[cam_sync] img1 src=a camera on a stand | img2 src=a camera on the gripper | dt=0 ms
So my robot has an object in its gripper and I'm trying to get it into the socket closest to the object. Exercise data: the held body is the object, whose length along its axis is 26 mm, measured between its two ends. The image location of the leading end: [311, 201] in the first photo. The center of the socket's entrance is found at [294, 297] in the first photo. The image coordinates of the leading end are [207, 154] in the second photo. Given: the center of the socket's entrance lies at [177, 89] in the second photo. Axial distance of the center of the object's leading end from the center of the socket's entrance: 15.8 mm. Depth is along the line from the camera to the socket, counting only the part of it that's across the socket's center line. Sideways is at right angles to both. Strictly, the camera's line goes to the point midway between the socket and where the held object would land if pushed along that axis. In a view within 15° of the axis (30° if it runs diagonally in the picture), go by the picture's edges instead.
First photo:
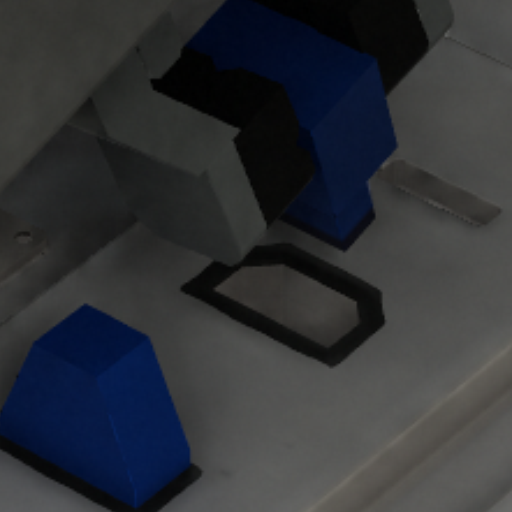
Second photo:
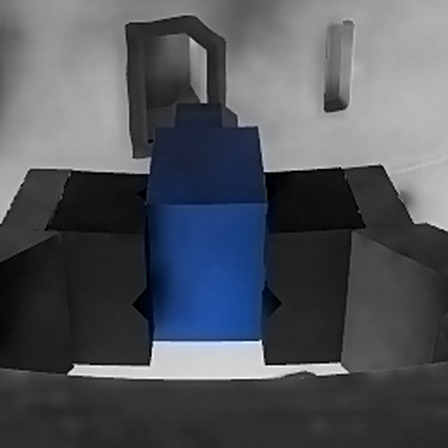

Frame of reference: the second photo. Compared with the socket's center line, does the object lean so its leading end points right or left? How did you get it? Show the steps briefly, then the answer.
Leading end at [207, 154]
20 mm back along its center line: [207, 245]
If it were straight, that would be at [256, 239]
The difference has a component of 44.9 px left
At about 8.75 px/mm, that's 44.9 / 8.75 = 5.1 mm
Its rear end leans asin(5.1 / 20) = 15° that way, so its leading end points right
Answer: Right
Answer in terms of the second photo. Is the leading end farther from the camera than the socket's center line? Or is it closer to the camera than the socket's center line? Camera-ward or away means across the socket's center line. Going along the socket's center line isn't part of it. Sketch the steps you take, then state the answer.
The second photo: leading end at [207, 154], socket at [177, 89]
The first photo: leading end at [311, 201], socket at [294, 297]
Let g be the gap along the axis, d the offset away from the second photo's camera, and s the offset to the right in the second photo
s ≈ -0.9 mm
In the second photo it looks 9.9 mm out along the axis: 0.51 g + 0.86 d + 0.01 s = 9.9
In the first photo it looks 11.3 mm out along the axis: 0.78 g - 0.17 d + 0.61 s = 11.3
Solving: g = 15.7 mm, d = 2.2 mm
Answer: Farther
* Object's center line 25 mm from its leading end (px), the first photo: [274, 65]
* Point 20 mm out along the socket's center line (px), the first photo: [294, 165]
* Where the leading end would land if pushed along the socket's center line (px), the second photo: [178, 102]
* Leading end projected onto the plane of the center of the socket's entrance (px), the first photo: [310, 305]
